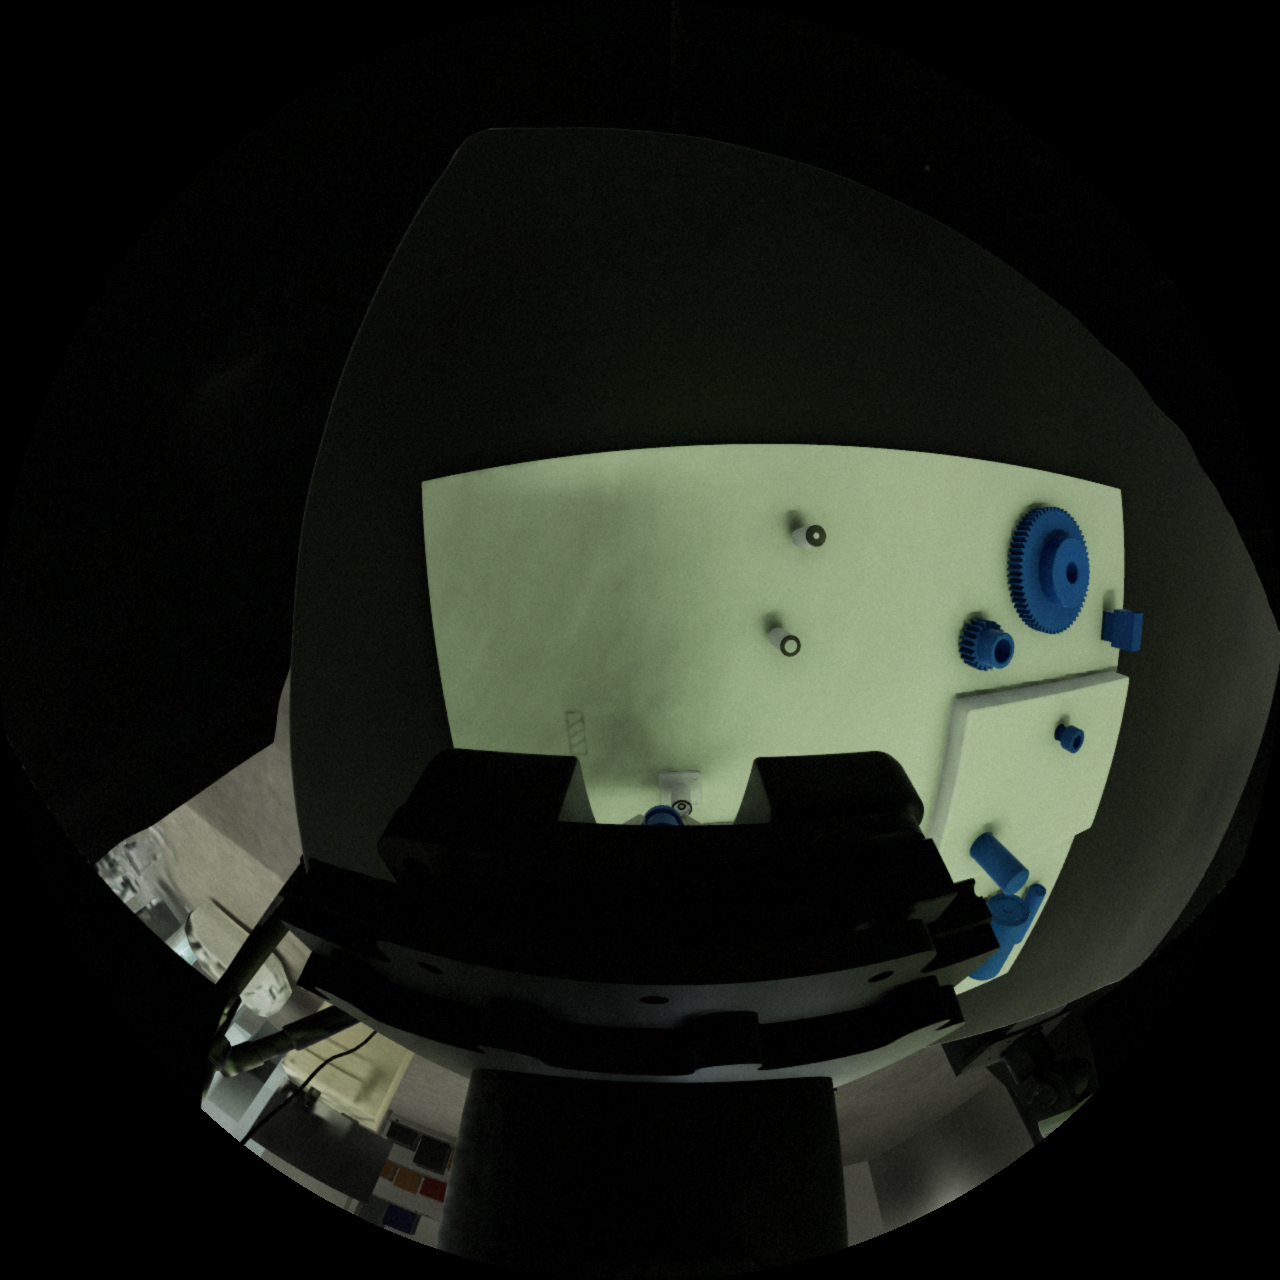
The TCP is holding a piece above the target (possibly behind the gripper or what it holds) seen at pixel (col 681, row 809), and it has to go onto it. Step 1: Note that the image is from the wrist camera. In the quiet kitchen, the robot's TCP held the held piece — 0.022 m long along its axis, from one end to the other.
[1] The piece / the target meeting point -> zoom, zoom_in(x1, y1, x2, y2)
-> zoom_in(600, 770, 700, 870)
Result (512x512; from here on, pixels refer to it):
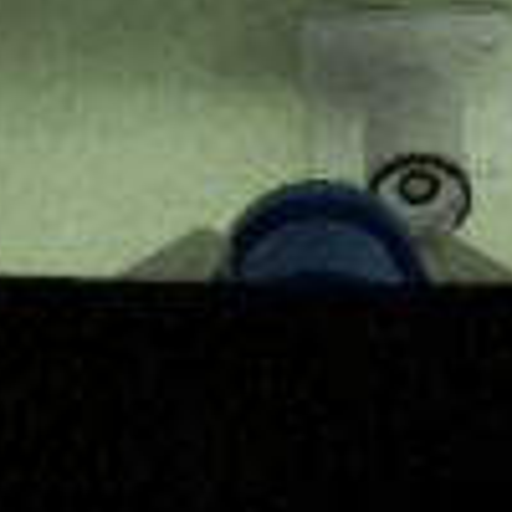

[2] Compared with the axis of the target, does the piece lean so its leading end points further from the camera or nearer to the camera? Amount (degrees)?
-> 8.4° further

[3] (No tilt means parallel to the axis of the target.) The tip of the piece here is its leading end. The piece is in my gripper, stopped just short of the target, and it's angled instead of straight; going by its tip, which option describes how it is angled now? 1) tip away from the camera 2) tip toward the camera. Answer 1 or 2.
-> 1

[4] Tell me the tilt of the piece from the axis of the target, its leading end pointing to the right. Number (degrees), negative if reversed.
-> -0.5
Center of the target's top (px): [418, 202]
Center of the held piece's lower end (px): [318, 265]
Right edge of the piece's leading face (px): [418, 262]
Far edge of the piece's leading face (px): [321, 352]
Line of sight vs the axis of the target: 32.2°
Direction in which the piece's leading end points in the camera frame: [0.05, -0.03, 1.00]
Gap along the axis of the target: 8.8 mm
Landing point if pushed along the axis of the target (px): [319, 204]
